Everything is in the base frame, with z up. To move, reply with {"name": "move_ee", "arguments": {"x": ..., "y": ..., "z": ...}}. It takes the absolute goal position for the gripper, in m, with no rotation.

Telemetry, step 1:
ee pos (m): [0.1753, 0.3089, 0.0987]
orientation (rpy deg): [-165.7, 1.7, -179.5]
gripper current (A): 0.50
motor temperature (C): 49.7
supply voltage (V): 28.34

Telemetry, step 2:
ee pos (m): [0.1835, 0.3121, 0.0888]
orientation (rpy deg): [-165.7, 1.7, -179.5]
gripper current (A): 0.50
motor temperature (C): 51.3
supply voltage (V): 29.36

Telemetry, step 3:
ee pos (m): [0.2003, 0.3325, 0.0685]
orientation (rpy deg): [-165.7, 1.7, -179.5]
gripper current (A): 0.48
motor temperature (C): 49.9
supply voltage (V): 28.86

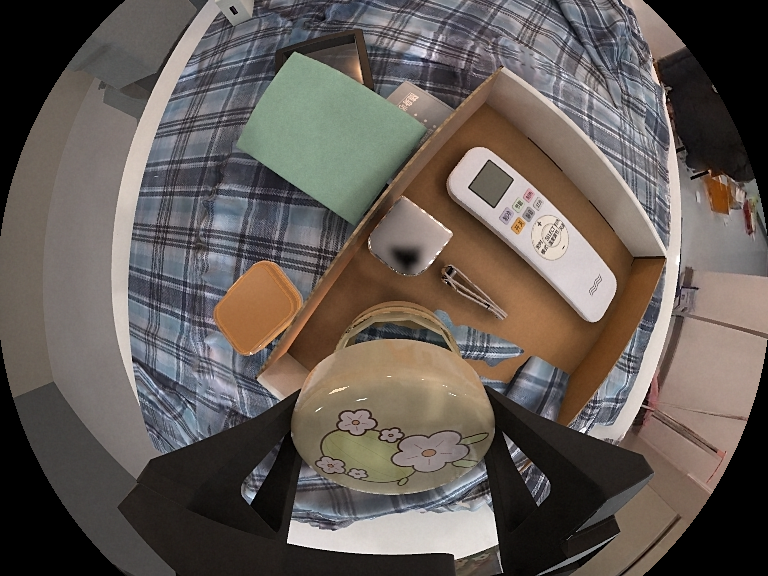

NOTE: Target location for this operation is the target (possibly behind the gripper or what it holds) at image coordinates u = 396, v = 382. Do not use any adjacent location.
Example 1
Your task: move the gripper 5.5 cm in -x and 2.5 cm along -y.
{"name": "move_ee", "arguments": {"x": 0.1453, "y": 0.3075, "z": 0.0685}}
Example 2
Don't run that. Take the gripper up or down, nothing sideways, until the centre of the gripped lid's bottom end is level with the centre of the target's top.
{"name": "move_ee", "arguments": {"x": 0.2003, "y": 0.3325, "z": 0.0363}}
